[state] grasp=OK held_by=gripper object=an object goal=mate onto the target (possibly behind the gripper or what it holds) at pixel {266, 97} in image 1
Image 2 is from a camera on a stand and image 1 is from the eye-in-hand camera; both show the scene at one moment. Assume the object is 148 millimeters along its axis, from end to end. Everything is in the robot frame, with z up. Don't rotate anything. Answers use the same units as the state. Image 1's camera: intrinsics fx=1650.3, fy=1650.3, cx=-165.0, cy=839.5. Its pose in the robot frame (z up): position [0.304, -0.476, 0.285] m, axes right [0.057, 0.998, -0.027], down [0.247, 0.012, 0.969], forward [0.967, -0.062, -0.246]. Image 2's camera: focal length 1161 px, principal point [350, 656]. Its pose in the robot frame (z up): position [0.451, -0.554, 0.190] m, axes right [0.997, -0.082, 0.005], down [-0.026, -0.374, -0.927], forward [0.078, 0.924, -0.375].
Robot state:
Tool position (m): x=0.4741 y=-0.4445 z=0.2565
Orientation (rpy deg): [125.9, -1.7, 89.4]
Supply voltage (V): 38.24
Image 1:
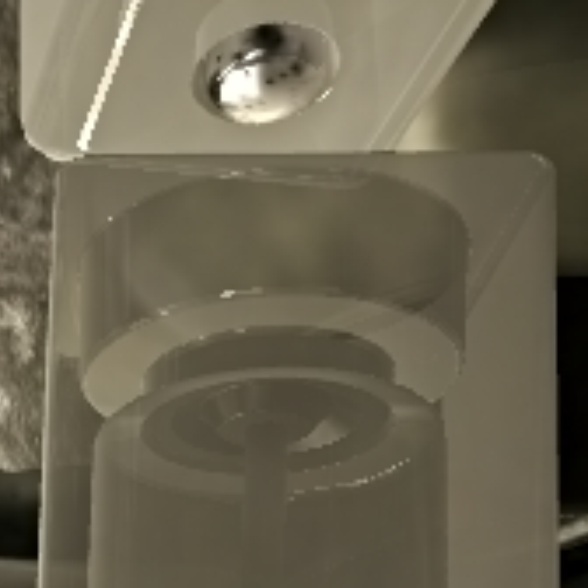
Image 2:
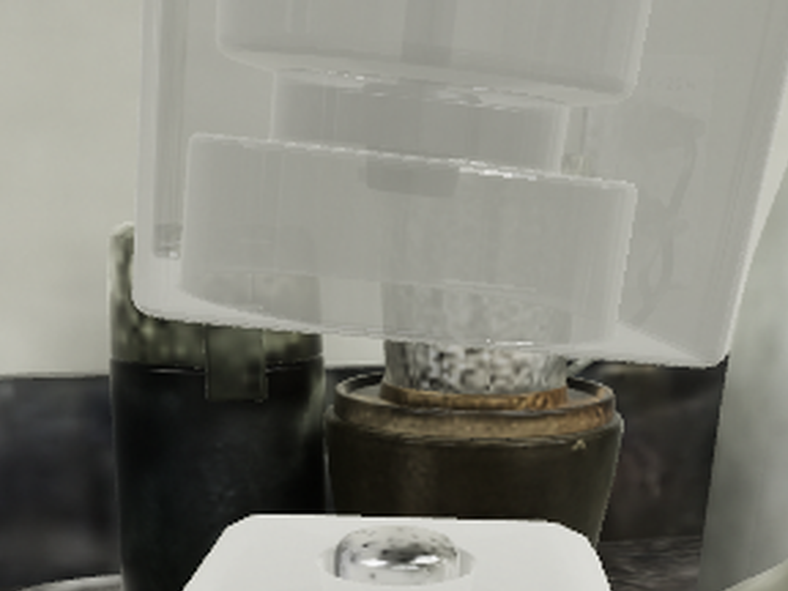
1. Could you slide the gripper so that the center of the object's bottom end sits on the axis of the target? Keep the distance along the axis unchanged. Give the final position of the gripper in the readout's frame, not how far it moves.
x=0.4747 y=-0.4438 z=0.2565

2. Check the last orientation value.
[125.9, -1.7, 89.4]
